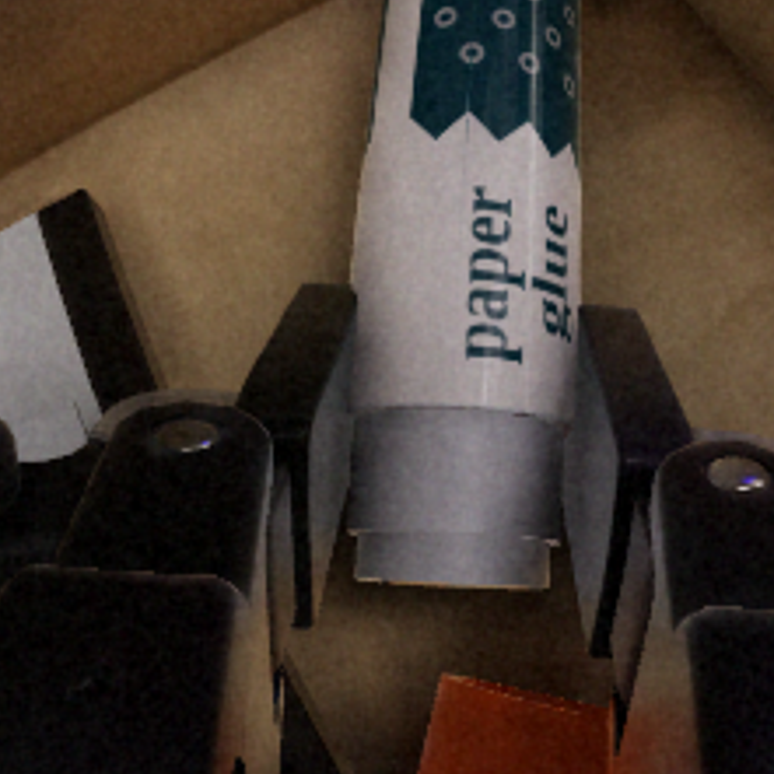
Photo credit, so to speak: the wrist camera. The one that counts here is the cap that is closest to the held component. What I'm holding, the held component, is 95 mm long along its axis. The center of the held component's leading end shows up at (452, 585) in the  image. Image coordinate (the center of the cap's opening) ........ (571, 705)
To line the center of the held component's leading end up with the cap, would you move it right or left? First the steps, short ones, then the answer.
Leading end at (452, 585), cap at (571, 705)
Gap along the axis ≈ 9.7 mm
Pushed straight in, it lands at (428, 669)
Its miss has a component of 146.9 px left
Scale that way ≈ 9.59 px/mm
Offset = 146.9 / 9.59 = 15.3 mm
Final answer: Right
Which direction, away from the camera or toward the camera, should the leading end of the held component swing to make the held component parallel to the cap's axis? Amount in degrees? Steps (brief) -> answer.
If it were straight, the held component would be seen about 93° from end-on
It's seen about 91° from end-on
Its back end leans 93 - 91 = 2° toward the camera, so its leading end points away from the camera
Final answer: Toward, 2°
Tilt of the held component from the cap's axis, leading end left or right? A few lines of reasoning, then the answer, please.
Leading end at (452, 585)
50 mm back along its center line: (472, 164)
If it were straight, that would be at (560, 184)
The difference has a component of 88.0 px left
At about 8.06 px/mm, that's 88.0 / 8.06 = 10.9 mm
Its back end leans asin(10.9 / 50) = 13° that way, so its leading end points right
Final answer: Right
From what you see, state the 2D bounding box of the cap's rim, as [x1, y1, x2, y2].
[458, 678, 683, 729]
